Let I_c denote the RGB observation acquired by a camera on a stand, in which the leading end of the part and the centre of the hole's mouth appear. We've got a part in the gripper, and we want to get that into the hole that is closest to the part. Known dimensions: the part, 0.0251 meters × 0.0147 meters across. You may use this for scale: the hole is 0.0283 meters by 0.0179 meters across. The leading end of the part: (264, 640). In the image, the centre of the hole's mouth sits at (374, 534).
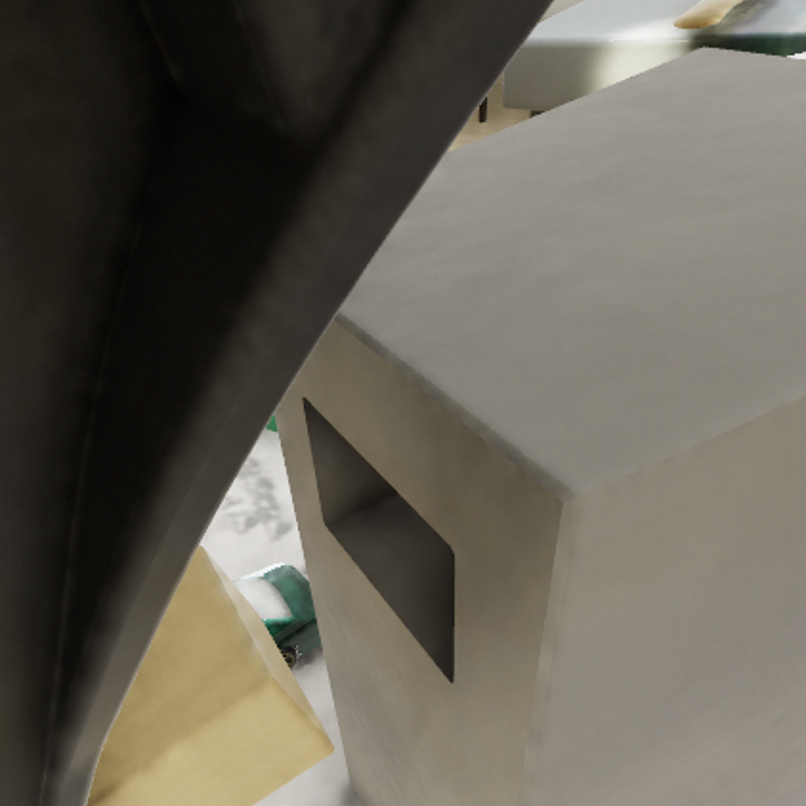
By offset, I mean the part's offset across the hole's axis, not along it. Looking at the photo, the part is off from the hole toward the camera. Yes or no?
No

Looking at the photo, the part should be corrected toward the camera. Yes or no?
Yes

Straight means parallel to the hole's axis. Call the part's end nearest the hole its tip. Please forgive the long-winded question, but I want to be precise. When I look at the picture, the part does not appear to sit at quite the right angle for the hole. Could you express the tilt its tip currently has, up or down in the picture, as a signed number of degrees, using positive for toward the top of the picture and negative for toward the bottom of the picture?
+11°

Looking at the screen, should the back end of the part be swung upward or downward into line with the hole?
upward

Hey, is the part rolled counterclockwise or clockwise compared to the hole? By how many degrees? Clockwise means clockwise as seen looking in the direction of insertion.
Counterclockwise, 6°

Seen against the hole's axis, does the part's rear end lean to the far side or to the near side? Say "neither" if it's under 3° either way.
Far side

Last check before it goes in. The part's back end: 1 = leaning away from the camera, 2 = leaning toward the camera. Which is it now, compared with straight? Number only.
1

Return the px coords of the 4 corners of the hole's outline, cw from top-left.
(301, 393), (455, 550), (453, 686), (323, 523)

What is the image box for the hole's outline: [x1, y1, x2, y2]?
[301, 393, 455, 686]

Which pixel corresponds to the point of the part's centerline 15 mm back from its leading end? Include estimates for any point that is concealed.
(156, 715)

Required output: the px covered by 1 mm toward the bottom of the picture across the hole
10.1

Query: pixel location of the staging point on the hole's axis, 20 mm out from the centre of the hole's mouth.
(190, 615)

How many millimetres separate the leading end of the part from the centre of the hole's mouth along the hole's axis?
13 mm

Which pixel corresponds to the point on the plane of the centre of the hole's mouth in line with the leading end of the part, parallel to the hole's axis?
(373, 591)

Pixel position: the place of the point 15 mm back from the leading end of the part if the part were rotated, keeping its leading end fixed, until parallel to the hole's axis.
(139, 696)
